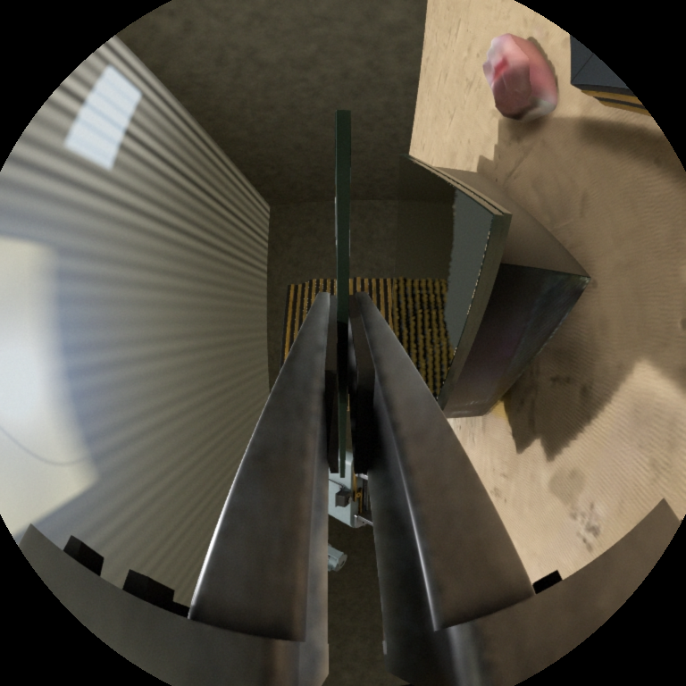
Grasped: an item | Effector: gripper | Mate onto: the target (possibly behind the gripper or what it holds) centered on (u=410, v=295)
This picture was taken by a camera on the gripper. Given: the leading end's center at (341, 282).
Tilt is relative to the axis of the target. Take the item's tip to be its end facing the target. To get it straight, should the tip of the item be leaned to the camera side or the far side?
Lean it 5.3° to the camera side.
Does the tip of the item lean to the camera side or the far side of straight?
It leans to the far side, by 5.3°.
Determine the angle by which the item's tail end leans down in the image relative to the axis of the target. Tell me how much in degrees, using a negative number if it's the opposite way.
-0.3
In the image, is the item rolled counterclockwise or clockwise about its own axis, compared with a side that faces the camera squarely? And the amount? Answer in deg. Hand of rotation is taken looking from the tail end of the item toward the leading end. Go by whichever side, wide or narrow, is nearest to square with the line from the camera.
clockwise, 27.9°
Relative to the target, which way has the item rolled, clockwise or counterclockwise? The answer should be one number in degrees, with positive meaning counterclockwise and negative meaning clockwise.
4.1
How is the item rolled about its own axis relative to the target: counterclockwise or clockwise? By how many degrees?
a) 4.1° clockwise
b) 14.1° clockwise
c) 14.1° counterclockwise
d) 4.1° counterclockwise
d
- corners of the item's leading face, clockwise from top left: (351, 109), (345, 477), (340, 315), (339, 142)
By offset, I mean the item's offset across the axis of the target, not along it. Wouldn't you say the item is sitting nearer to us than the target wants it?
Yes
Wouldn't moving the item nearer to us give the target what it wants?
No
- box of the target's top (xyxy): [391, 153, 494, 466]
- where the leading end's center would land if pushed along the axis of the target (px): (415, 282)
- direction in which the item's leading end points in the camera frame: [1.00, -0.02, 0.02]
